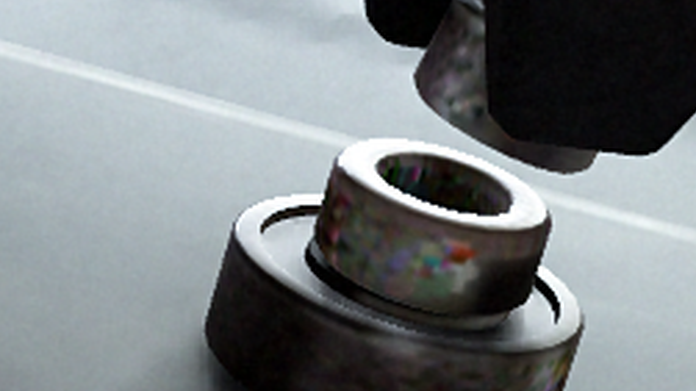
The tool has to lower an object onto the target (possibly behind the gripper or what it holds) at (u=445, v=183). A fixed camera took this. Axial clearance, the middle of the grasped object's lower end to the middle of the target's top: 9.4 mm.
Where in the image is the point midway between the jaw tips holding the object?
(506, 97)
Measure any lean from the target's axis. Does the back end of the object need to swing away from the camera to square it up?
No
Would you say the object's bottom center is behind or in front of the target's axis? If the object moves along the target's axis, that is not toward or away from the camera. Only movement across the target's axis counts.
in front
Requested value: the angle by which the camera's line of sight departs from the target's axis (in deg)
71°
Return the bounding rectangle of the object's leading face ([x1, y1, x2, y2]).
[408, 79, 586, 179]
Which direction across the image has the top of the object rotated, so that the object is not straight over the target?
Right
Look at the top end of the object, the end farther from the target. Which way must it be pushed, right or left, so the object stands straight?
Left
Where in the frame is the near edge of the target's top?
(433, 220)
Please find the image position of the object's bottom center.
(497, 128)
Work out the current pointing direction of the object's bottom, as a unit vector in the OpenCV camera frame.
[-0.43, 0.88, 0.22]
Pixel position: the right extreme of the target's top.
(555, 217)
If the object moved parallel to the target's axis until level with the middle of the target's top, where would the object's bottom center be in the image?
(465, 234)
